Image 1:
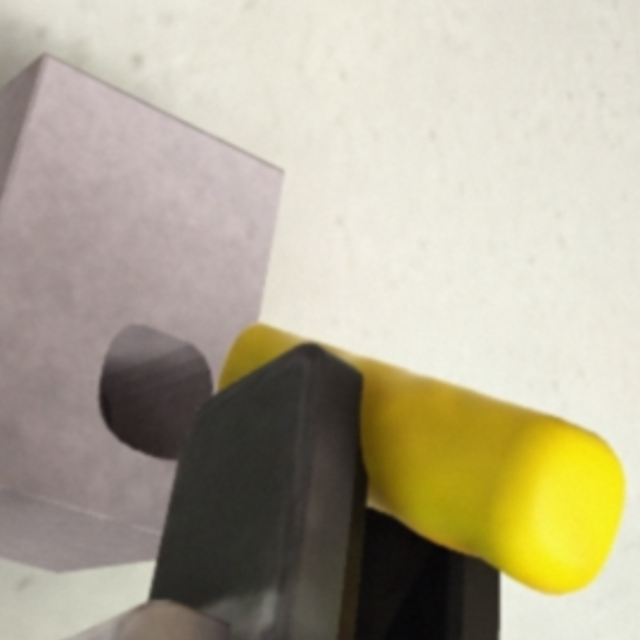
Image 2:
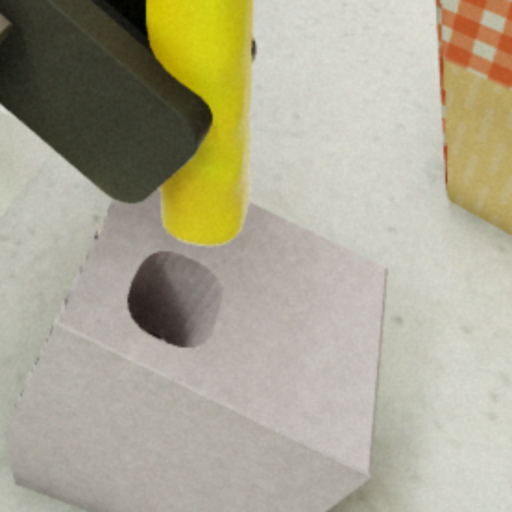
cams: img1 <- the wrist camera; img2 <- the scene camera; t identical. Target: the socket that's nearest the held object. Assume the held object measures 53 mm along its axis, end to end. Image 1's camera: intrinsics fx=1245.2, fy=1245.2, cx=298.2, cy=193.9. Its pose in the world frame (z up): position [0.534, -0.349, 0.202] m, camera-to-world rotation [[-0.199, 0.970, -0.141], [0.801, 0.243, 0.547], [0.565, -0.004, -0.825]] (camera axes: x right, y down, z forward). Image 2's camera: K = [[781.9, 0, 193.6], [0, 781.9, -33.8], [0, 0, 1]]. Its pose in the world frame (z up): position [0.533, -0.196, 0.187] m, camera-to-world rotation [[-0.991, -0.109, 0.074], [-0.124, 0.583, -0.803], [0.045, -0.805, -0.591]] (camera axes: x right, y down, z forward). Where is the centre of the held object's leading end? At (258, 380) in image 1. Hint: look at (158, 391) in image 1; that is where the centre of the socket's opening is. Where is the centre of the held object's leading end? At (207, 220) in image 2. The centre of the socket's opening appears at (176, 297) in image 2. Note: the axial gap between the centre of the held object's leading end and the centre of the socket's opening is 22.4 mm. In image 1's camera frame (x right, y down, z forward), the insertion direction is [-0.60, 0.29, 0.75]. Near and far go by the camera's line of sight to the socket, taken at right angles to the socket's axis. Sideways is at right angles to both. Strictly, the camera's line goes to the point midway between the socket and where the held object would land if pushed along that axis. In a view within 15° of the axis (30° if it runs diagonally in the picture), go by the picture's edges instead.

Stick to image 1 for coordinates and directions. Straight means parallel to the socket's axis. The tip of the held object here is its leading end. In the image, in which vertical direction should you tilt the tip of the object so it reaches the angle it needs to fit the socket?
Down
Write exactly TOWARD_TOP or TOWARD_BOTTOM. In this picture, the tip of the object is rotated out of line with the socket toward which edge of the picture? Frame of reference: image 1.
TOWARD_TOP
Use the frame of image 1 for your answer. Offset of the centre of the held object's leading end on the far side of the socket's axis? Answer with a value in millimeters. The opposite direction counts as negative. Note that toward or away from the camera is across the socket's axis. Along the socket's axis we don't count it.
-1.3
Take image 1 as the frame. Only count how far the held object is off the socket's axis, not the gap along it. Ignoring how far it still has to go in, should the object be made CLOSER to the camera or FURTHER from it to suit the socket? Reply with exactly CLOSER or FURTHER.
FURTHER
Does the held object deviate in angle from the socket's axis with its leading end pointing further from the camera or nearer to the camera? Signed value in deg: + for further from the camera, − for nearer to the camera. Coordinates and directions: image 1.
+13
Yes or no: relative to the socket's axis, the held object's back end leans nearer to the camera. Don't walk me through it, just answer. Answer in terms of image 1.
yes
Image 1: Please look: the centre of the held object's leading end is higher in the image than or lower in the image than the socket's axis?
lower
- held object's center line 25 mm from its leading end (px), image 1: (378, 431)
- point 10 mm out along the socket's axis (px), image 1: (201, 377)
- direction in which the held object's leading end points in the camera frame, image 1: [-0.49, -0.06, 0.87]
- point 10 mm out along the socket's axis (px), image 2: (196, 268)
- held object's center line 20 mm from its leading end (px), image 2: (203, 124)
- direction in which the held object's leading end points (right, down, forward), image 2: [0.03, 0.85, 0.52]
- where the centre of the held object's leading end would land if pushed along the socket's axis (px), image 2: (162, 292)
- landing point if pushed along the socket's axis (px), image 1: (155, 411)
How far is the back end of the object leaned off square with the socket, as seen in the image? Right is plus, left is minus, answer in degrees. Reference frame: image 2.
-22°
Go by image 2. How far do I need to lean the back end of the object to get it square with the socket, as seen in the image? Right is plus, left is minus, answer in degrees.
22°
